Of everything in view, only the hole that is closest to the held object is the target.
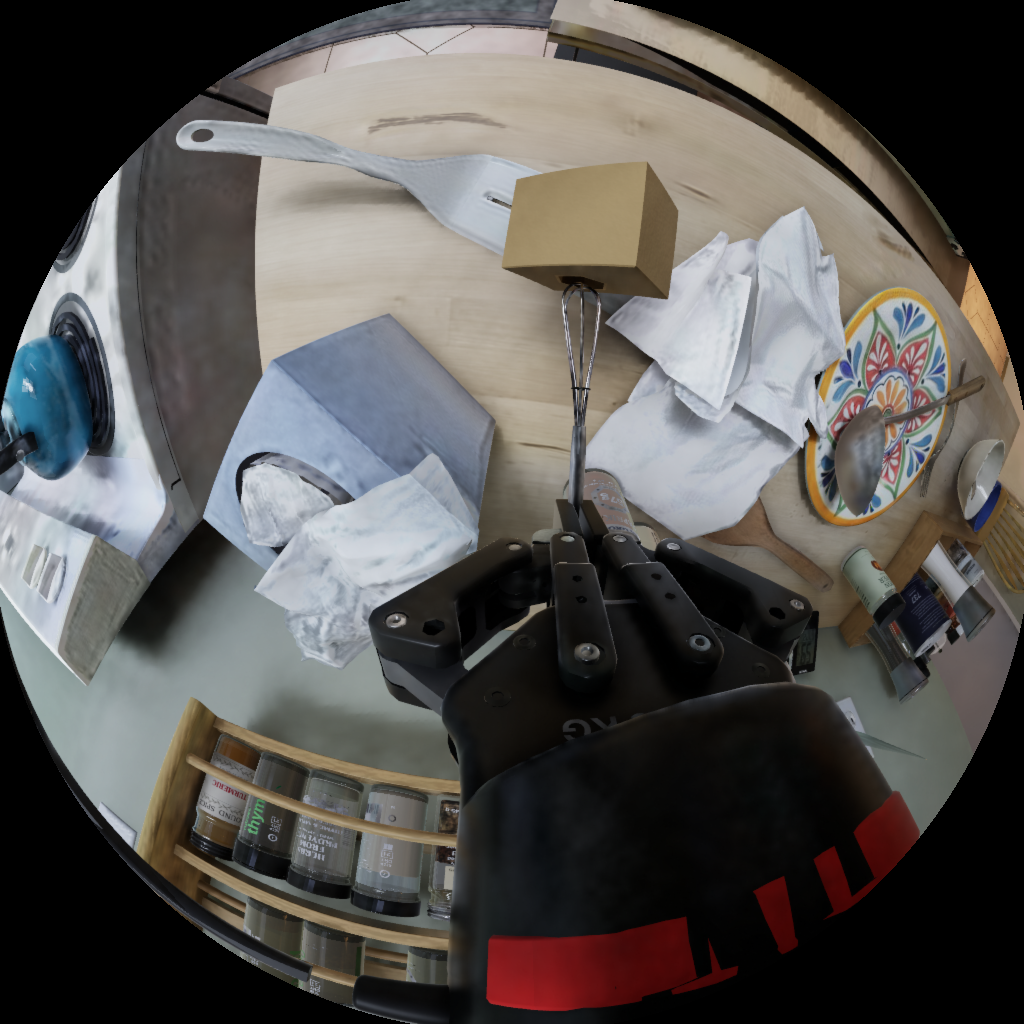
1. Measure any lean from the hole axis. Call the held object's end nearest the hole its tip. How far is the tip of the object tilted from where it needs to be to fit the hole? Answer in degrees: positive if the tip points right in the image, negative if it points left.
-8°
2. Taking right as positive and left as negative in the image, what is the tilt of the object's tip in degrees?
-8°
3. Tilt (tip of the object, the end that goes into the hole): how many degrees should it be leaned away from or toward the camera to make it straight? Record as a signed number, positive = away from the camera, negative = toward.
-7°
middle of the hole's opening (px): [581, 282]
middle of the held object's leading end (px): [581, 282]
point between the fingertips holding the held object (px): [571, 519]
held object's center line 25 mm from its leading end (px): [581, 335]
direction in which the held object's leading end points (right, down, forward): [0.02, -0.96, -0.27]
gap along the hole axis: 0.6 mm
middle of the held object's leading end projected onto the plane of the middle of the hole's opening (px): [581, 281]
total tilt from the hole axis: 11°
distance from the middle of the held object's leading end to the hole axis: 2.8 mm
